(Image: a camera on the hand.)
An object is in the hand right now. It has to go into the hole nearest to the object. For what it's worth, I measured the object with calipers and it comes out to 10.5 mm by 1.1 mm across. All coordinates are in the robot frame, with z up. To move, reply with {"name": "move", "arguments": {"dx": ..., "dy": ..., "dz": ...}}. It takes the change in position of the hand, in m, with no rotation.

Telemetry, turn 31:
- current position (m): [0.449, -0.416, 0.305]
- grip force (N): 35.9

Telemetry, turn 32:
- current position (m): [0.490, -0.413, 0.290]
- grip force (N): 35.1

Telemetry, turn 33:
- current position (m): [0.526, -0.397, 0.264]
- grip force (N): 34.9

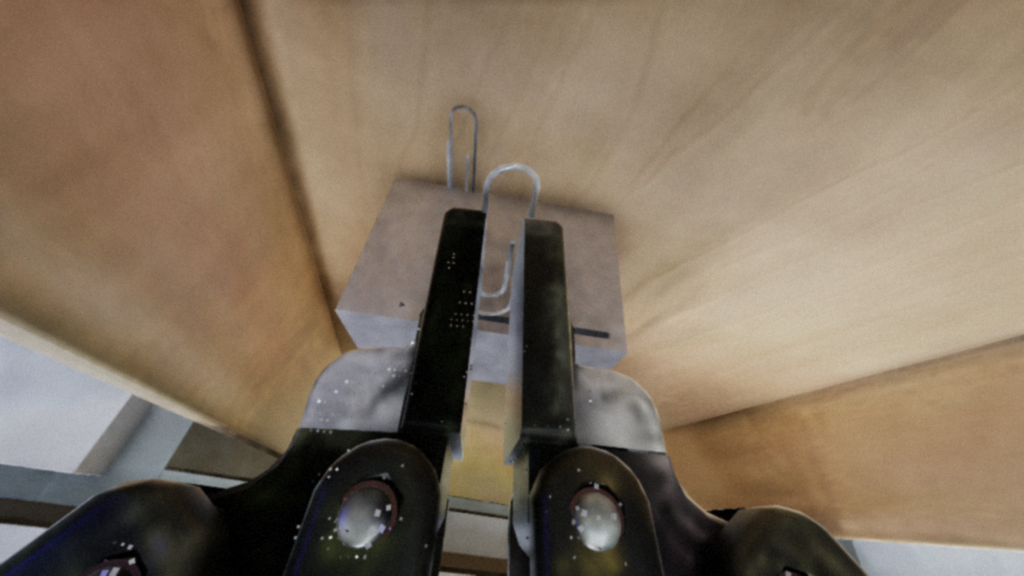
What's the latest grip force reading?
34.9 N

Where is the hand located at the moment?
[0.526, -0.397, 0.264]

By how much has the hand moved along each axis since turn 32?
[0.036, 0.016, -0.026]
